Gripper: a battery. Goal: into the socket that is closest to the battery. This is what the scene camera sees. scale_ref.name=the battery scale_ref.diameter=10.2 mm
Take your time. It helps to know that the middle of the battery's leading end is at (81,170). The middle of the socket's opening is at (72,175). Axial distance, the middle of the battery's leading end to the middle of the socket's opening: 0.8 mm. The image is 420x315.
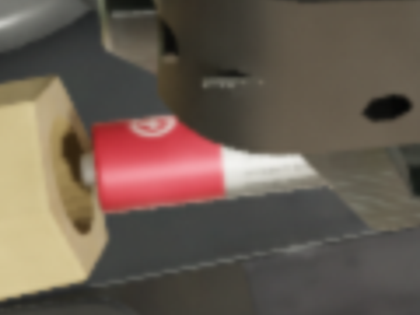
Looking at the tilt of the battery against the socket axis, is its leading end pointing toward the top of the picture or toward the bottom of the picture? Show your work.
Leading end at (81,170)
10 mm back along its center line: (182,159)
If it were straight, that would be at (179,151)
The difference has a component of 8.7 px toward the bottom of the picture
At about 8.69 px/mm, that's 8.7 / 8.69 = 1.0 mm
Its tail end leans asin(1.0 / 10) = 6° that way, so its leading end points toward the top of the picture
So: Up
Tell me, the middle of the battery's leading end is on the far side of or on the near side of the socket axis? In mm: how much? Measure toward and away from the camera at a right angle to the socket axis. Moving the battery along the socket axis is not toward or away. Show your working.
Leading end at (81,170), socket at (72,175)
Gap along the axis ≈ 0.8 mm
Pushed straight in, it lands at (73,172)
Its miss has a component of 1.4 px to the far side
Scale that way ≈ 2.51 px/mm
Offset = 1.4 / 2.51 = 0.6 mm
So: Far side, 0.6 mm
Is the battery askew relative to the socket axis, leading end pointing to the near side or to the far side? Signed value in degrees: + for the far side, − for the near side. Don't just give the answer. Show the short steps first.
If it were straight, the battery would be seen about 77° from end-on
It's seen about 89° from end-on
Its tail end leans 89 - 77 = 12° to the far side, so its leading end points to the near side
So: -12
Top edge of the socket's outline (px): (59,114)
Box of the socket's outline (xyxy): [50, 115, 93, 235]
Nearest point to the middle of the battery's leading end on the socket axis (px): (81,173)
